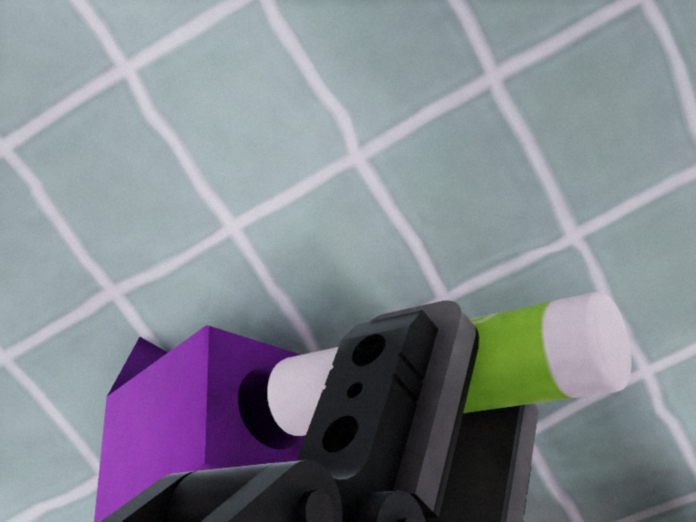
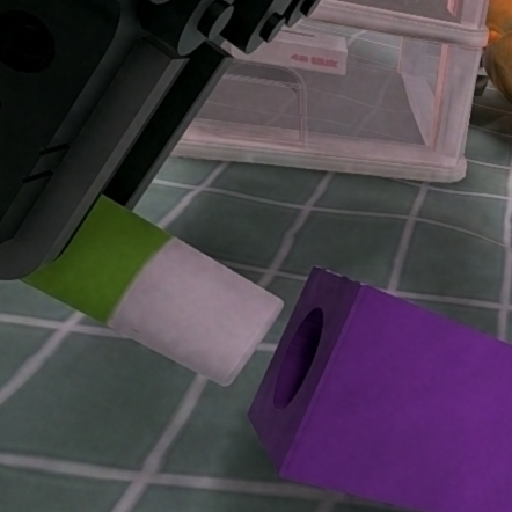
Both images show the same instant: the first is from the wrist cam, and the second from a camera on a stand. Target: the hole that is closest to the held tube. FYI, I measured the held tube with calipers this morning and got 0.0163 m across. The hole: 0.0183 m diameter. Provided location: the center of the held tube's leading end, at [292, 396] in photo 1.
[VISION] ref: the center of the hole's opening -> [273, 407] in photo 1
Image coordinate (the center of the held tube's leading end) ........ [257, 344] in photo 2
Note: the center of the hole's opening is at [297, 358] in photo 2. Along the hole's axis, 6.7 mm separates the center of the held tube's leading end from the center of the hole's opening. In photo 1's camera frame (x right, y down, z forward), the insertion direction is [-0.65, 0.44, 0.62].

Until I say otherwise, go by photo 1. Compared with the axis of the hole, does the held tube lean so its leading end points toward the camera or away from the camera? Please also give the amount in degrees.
Toward, 3°
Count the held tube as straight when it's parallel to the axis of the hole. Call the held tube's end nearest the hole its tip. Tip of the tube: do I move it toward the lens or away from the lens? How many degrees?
Away from the lens, 3°
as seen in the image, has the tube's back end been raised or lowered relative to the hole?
it's been lowered.
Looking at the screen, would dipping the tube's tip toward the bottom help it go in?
Yes
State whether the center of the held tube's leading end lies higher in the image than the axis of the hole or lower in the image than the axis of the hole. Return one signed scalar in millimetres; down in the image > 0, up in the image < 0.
0.0
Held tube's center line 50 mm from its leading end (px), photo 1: [504, 359]
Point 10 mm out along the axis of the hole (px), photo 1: [302, 391]
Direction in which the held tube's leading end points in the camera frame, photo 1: [-0.78, 0.23, 0.58]
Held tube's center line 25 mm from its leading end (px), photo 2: [101, 258]
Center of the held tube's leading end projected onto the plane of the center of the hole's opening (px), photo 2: [297, 358]
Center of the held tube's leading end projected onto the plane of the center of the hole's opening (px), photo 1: [273, 407]
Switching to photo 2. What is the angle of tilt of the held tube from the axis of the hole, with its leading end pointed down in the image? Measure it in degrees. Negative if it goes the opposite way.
11
